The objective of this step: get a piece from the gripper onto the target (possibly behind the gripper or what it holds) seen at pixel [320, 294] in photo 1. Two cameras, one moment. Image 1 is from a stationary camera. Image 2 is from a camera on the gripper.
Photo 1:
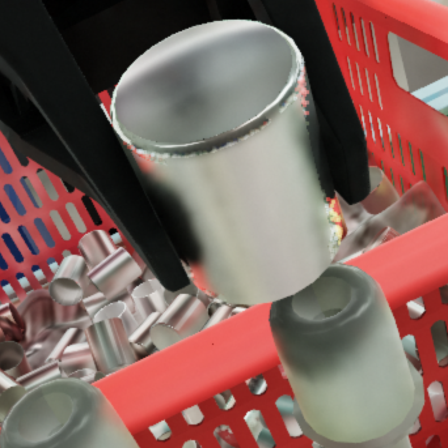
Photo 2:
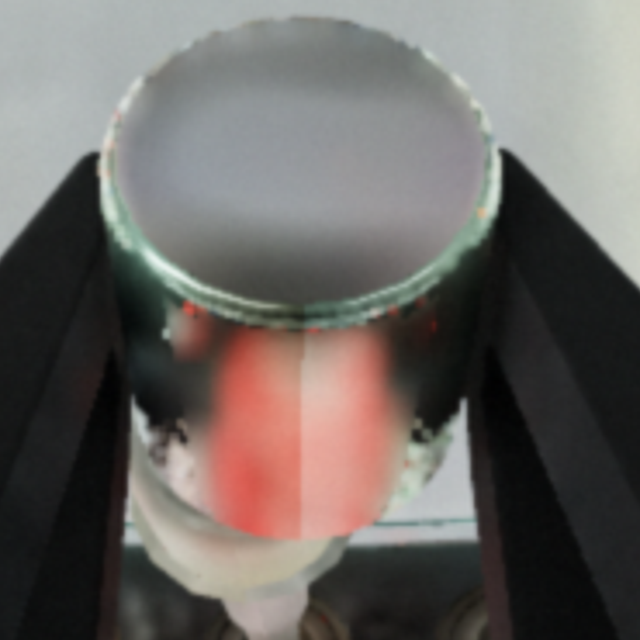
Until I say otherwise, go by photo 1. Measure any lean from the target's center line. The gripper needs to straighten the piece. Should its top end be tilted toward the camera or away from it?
away
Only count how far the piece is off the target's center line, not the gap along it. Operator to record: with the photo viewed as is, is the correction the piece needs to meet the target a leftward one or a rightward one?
Rightward
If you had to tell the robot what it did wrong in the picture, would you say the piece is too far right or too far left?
I'd say it's too far left.
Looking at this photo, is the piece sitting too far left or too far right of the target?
It's sitting too far left.
